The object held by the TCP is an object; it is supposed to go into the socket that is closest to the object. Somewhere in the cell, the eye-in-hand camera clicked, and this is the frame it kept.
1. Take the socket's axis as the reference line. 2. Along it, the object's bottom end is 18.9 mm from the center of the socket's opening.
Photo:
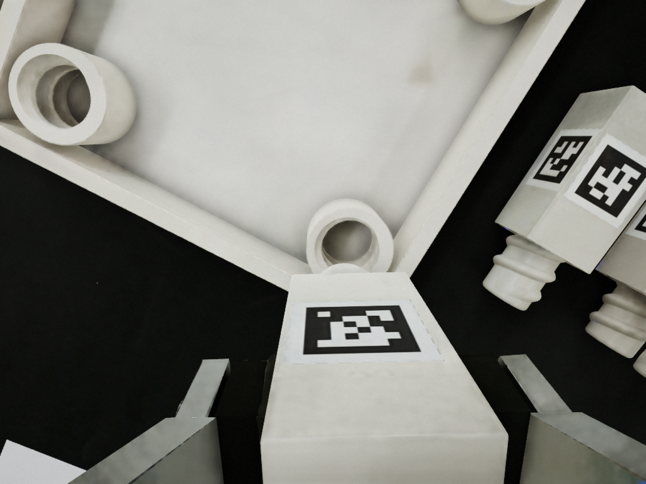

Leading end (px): (343, 291)
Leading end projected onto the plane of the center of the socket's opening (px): (340, 272)
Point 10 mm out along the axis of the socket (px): (350, 256)
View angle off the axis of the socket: 16°
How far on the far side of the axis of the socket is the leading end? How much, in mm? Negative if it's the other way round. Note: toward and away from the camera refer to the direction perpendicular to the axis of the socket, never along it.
+8.3
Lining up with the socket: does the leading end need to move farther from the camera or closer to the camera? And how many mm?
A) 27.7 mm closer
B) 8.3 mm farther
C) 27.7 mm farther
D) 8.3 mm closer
D
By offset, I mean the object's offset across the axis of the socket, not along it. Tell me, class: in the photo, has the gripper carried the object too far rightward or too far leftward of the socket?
It has carried it too far leftward.
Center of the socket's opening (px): (347, 249)
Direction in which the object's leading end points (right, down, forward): [-0.01, -0.25, 0.97]
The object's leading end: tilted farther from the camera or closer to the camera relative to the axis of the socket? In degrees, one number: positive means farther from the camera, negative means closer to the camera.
0
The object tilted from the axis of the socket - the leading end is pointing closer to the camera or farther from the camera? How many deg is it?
0°
